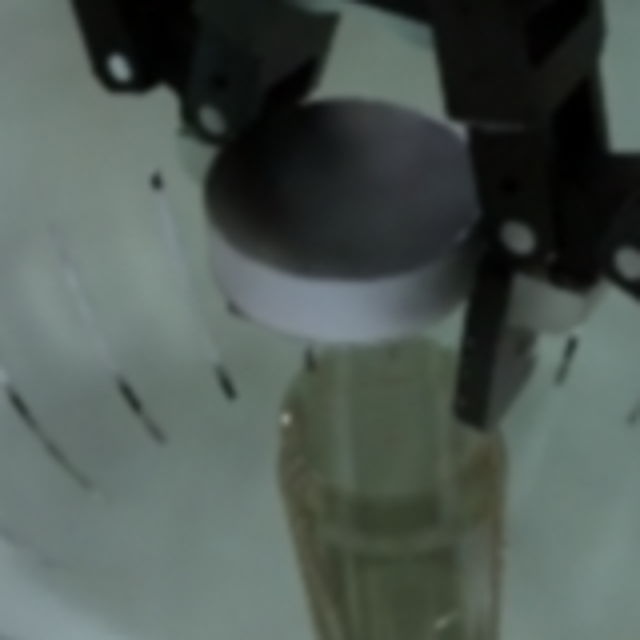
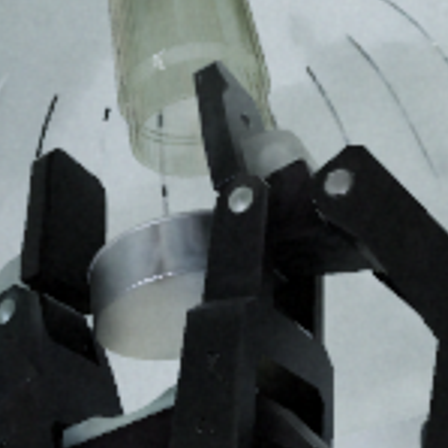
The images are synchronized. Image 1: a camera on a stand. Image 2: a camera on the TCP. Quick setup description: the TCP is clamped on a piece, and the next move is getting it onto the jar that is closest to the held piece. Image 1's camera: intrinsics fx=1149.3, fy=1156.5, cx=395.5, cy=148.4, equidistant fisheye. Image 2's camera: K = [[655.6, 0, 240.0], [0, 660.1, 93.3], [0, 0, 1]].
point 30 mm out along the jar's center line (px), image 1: (377, 296)
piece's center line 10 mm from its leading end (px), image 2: (193, 303)
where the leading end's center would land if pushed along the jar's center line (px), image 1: (362, 379)
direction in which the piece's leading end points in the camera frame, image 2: [-0.20, -0.72, 0.66]
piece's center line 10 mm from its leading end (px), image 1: (346, 198)
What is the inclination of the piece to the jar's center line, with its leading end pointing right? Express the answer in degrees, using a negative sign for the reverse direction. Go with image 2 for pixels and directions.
-1
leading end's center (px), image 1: (347, 245)
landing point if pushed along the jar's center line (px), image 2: (169, 143)
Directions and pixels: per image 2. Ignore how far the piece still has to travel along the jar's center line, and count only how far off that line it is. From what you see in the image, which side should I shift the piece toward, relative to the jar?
The right
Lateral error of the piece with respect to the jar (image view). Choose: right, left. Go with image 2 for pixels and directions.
Left
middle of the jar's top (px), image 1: (387, 412)
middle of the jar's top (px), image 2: (203, 138)
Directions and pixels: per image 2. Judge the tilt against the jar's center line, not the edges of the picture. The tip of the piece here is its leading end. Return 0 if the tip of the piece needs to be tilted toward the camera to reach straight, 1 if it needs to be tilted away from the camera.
0
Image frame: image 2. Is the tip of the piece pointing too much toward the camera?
No
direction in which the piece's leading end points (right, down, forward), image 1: [-0.01, 0.79, 0.62]
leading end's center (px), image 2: (186, 263)
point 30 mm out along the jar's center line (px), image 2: (222, 240)
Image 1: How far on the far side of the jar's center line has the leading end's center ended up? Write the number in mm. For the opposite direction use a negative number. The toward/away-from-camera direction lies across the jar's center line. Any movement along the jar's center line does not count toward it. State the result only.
8.1
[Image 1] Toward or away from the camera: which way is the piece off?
Away from the camera
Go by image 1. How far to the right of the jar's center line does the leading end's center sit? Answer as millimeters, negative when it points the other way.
-4.0
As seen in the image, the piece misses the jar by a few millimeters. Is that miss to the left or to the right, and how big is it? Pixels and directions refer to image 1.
To the left, 4.0 mm
